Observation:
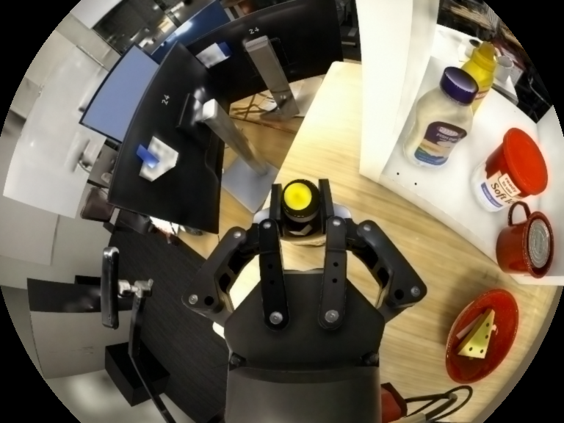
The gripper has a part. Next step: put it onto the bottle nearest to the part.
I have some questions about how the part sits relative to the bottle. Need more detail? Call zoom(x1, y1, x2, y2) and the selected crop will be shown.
zoom(270, 180, 370, 280)
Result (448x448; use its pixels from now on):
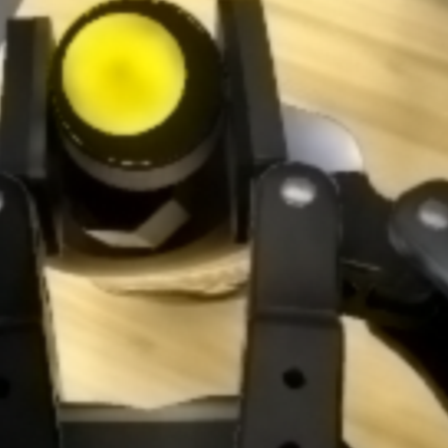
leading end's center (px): x=139, y=104
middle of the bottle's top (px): x=113, y=170
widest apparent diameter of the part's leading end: 171 px
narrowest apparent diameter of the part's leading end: 169 px
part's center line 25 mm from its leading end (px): x=137, y=81
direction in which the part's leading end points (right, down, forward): [0.11, 0.10, 0.99]
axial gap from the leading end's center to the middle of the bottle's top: 12.2 mm
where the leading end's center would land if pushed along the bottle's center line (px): x=153, y=121

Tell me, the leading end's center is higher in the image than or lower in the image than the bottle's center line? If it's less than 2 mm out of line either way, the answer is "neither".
higher

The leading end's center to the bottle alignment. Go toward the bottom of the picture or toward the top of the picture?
down

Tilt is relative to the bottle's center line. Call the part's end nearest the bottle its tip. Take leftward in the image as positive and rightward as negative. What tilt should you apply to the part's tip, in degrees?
-11°

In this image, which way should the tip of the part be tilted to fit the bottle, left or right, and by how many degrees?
Right, 11 degrees

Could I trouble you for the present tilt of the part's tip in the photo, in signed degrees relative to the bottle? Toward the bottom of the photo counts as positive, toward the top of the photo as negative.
-9°
